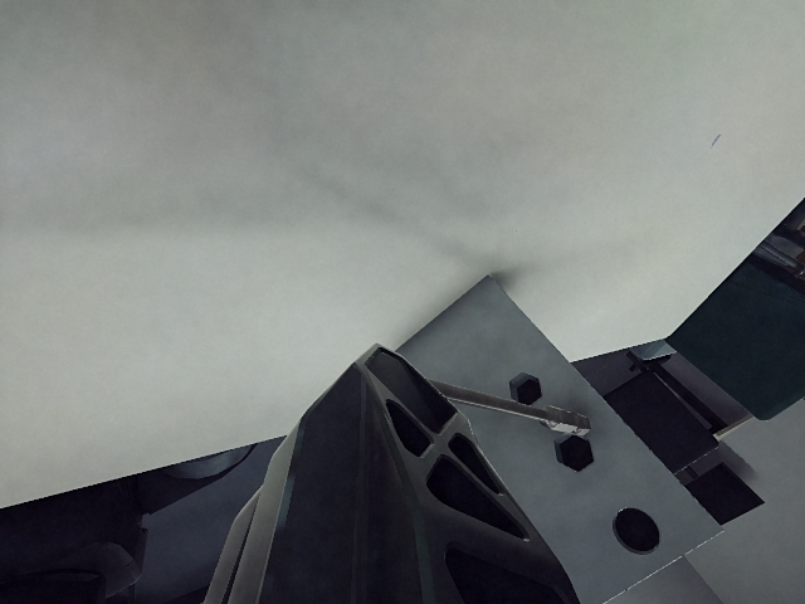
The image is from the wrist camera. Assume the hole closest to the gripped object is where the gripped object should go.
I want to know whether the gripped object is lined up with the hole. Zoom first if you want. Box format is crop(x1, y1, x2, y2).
crop(510, 350, 640, 480)
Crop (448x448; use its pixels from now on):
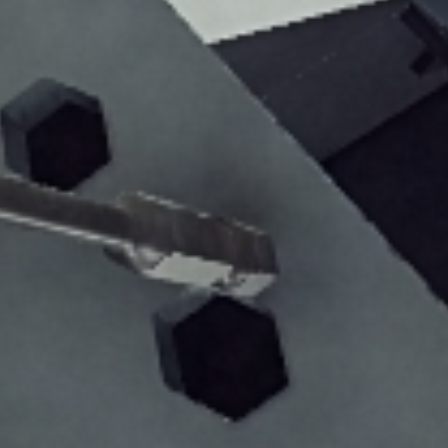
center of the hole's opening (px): [217, 348]
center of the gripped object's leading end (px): [246, 259]
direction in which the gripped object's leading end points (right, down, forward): [0.69, 0.31, 0.65]
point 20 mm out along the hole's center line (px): [181, 323]
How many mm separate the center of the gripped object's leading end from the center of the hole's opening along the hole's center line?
Unclear when looking along the axis: probably 0 to 9 mm. A look from the side would help.
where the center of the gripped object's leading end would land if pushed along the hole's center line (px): [251, 264]
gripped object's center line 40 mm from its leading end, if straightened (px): [170, 174]
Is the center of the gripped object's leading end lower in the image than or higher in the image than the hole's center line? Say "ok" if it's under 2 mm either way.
higher
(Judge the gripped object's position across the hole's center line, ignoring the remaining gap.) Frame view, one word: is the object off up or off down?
up
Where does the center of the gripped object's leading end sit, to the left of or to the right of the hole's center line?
right
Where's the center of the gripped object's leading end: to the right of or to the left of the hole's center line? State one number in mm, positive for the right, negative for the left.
5
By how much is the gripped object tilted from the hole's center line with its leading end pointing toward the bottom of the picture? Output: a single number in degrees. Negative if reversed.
-2
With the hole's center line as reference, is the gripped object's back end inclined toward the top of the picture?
no
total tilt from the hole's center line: 14 deg
